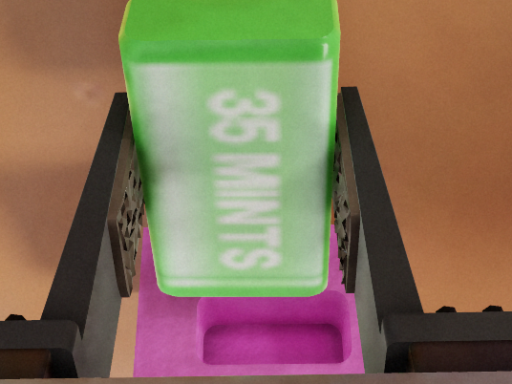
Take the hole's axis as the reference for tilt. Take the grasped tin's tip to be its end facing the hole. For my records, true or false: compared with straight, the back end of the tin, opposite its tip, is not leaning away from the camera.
False

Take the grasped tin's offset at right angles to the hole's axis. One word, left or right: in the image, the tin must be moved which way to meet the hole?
right

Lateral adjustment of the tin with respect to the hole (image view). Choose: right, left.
Right

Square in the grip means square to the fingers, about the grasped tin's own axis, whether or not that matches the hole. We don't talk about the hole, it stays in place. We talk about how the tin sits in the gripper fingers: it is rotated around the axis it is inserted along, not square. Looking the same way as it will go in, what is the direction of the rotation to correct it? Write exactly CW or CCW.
CCW

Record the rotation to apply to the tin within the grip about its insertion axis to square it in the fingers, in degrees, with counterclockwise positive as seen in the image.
+2°

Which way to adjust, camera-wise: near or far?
Near.

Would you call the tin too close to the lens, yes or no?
No

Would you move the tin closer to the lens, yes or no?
Yes
